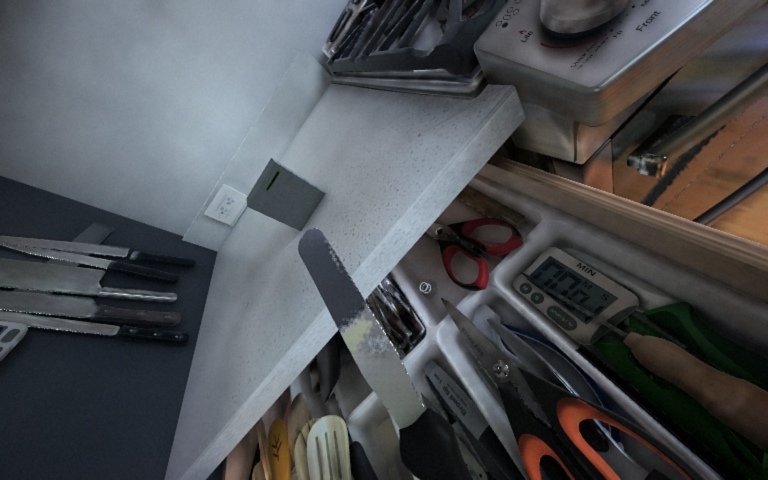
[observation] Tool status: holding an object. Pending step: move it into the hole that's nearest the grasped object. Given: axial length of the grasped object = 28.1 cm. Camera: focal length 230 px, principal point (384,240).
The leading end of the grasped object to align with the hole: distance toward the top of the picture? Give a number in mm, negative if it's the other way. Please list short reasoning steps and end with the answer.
Leading end at (304,233), hole at (272,180)
Gap along the axis ≈ 177.2 mm
Pushed straight in, it lands at (276,183)
Its miss has a component of 3.0 px toward the bottom of the picture
Scale that way ≈ 0.73 px/mm
Offset = 3.0 / 0.73 = 4.1 mm
So: 4.1
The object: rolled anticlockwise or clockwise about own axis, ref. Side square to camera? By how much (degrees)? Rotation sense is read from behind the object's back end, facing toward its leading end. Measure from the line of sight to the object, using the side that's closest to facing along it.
anticlockwise, 34°
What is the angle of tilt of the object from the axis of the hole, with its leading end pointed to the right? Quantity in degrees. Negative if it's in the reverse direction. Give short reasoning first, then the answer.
Leading end at (304,233)
50 mm back along its center line: (333,282)
If it were straight, that would be at (322,264)
The difference has a component of 10.5 px to the right
At about 1.47 px/mm, that's 10.5 / 1.47 = 7.1 mm
Its back end leans asin(7.1 / 50) = 8° that way, so its leading end points to the left
So: -8
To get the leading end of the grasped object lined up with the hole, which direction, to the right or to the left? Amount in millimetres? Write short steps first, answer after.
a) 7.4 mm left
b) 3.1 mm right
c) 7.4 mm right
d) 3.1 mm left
Leading end at (304,233), hole at (272,180)
Gap along the axis ≈ 177.2 mm
Pushed straight in, it lands at (276,183)
Its miss has a component of 2.4 px to the right
Scale that way ≈ 0.77 px/mm
Offset = 2.4 / 0.77 = 3.1 mm
So: d
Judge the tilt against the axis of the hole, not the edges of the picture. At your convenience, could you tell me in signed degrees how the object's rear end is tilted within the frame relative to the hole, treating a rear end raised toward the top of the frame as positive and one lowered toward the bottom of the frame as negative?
-26°
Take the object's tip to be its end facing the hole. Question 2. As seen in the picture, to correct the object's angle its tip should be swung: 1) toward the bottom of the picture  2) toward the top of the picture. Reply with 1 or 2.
1
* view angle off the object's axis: 55°
